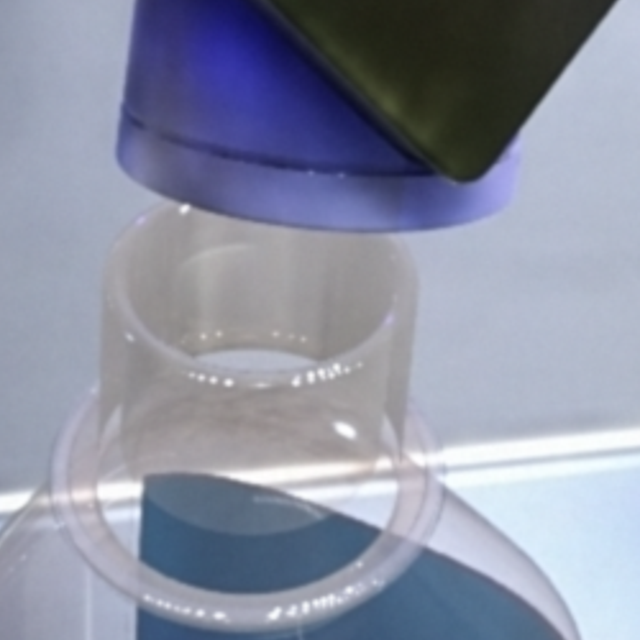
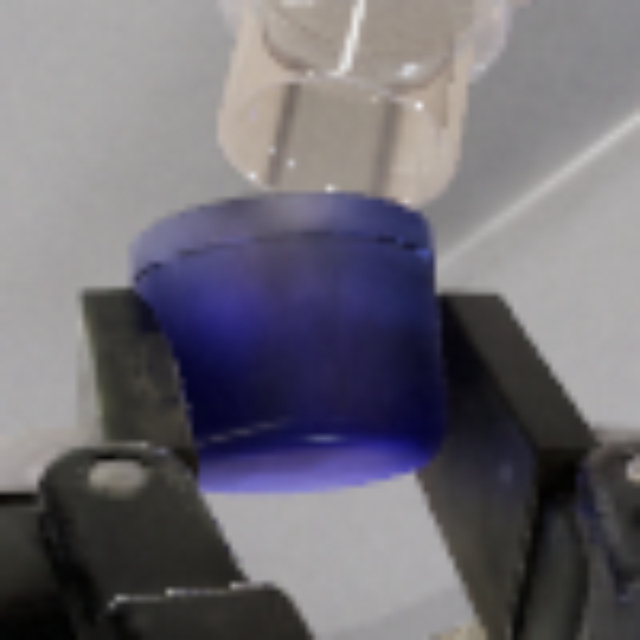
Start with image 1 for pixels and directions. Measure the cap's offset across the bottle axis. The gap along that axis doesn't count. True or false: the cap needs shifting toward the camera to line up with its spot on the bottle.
False

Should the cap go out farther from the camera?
Yes

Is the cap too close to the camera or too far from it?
Too close

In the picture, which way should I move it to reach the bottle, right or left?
left

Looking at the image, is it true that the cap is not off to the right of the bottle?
No

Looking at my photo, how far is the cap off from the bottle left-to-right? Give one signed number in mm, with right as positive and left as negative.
+3.7 mm

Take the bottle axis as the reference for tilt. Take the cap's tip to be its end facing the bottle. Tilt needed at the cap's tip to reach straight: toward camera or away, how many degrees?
Away, 20°

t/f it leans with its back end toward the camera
false

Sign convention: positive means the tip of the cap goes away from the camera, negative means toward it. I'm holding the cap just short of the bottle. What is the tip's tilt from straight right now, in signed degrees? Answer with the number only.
-20

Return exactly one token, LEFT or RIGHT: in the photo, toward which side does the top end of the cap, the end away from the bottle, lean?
RIGHT

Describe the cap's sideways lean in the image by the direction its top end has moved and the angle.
Right, 2°

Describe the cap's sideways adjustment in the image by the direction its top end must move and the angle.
Left, 2°
